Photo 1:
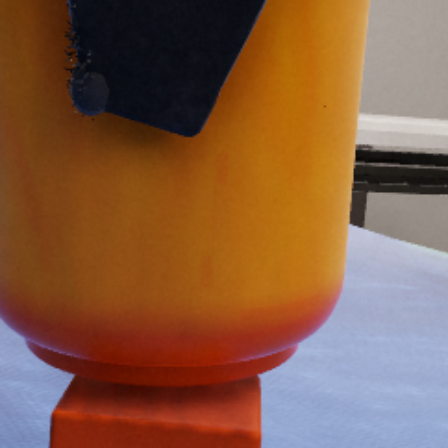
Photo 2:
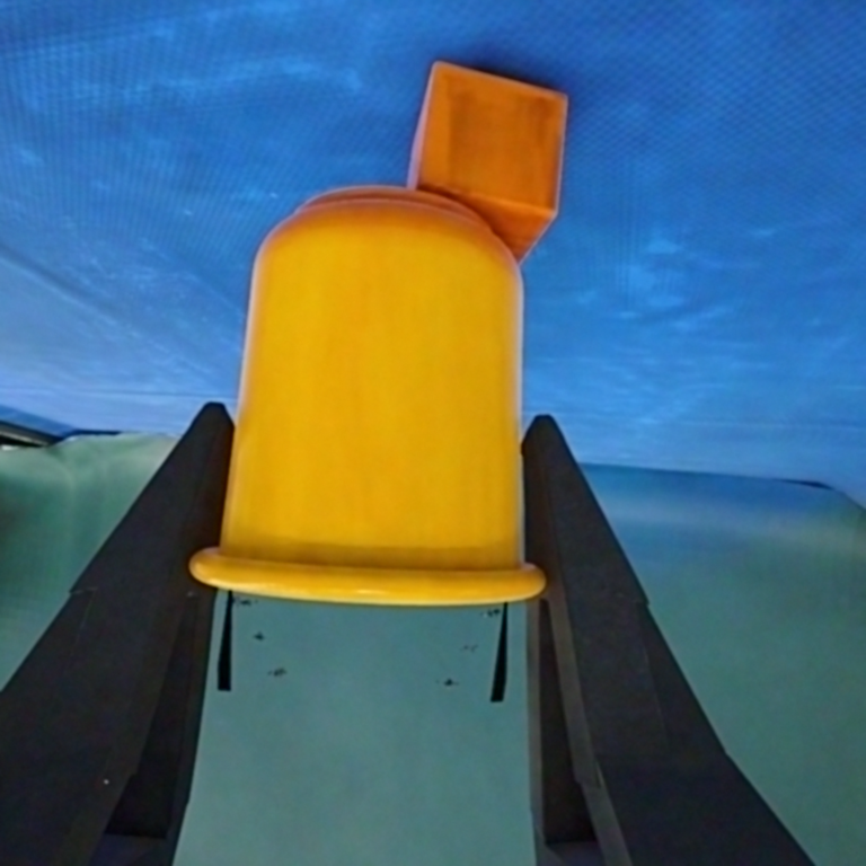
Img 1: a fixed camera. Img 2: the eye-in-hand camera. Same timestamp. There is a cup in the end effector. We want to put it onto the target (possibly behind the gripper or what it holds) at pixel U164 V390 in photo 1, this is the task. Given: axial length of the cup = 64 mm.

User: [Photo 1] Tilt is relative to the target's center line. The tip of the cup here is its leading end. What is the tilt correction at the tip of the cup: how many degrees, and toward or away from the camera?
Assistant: 4° toward the camera
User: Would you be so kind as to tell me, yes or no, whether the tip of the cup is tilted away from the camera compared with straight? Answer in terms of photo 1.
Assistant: Yes
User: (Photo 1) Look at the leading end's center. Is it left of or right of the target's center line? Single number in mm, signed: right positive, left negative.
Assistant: -1
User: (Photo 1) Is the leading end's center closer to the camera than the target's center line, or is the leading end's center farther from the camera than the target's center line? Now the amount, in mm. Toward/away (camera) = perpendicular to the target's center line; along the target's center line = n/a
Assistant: 15 mm farther
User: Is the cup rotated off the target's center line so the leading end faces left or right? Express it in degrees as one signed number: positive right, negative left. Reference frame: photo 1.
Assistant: 3
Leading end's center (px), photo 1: [161, 338]
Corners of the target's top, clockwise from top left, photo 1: [82, 354], [262, 372], [264, 433], [47, 411]
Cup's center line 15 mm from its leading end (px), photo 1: [163, 233]
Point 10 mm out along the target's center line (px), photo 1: [171, 313]
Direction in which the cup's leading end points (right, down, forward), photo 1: [-0.02, 0.96, 0.28]
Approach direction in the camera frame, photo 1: [-0.08, 0.98, 0.20]
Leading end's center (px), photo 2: [393, 237]
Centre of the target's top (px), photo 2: [471, 234]
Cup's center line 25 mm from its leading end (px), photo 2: [385, 366]
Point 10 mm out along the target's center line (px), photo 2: [465, 282]
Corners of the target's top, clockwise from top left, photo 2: [415, 182], [559, 214], [515, 275], [396, 250]
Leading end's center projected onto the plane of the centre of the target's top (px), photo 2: [395, 223]
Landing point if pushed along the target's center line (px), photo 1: [159, 359]
